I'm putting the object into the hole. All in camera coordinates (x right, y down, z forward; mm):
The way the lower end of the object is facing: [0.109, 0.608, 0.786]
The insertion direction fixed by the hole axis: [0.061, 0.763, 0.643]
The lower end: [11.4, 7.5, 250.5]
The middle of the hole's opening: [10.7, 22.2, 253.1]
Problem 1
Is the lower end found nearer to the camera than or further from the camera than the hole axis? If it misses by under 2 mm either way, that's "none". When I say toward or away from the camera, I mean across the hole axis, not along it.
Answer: further

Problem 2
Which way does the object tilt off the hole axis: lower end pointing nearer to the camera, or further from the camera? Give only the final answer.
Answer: further

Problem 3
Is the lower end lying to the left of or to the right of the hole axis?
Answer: right

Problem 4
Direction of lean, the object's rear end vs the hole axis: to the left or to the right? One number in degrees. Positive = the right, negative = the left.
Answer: -3
